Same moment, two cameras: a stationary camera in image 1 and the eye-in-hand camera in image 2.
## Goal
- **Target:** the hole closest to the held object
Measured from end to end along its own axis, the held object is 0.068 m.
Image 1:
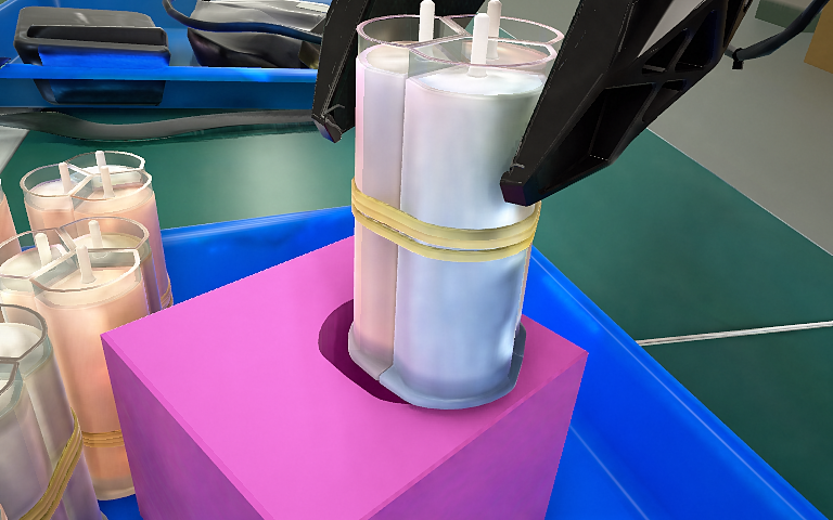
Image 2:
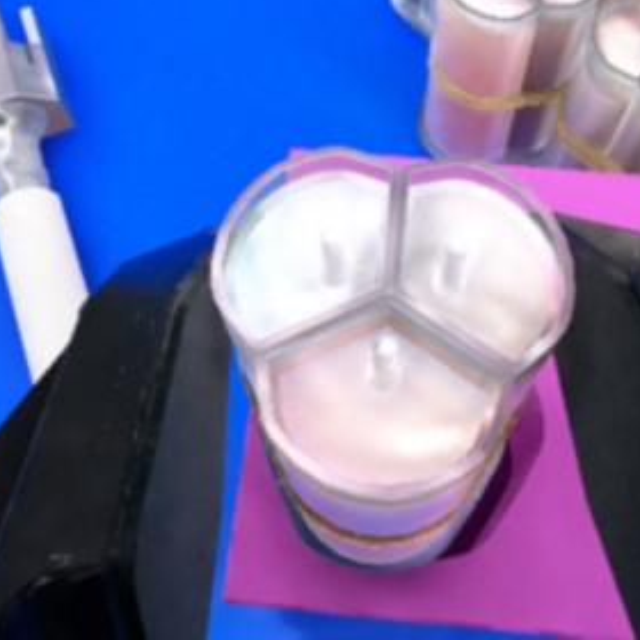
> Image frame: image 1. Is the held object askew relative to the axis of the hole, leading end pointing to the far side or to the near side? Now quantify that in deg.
0.6 deg to the far side
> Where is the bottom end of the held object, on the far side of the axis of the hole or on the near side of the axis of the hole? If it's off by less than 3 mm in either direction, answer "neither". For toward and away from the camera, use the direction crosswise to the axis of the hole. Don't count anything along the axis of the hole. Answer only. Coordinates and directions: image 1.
neither
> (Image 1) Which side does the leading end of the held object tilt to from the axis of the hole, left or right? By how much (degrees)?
1.3 deg right
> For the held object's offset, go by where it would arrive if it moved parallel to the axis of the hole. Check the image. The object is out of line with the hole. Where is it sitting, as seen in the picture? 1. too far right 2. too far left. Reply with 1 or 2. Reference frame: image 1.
1
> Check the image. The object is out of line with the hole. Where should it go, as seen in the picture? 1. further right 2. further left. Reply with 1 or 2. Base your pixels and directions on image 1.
2
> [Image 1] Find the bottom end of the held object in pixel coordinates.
(439, 344)
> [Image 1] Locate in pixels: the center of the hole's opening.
(409, 340)
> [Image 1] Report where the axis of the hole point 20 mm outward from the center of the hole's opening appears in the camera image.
(416, 261)
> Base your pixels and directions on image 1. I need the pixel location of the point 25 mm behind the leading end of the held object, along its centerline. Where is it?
(448, 242)
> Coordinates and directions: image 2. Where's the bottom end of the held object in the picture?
(380, 435)
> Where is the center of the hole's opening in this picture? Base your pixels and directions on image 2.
(421, 424)
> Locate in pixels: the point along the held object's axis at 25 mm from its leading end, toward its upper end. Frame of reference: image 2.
(383, 395)
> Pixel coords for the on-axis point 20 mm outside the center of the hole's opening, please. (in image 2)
(427, 396)
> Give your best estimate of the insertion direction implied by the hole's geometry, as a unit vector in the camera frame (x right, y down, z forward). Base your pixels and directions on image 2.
[0.00, 0.48, 0.88]
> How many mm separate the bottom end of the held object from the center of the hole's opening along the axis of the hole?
1.5 mm
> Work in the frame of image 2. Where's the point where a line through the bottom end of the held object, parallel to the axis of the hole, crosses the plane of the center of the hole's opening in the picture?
(380, 437)
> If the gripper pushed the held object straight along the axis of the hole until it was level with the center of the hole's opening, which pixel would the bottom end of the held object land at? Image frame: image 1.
(439, 349)
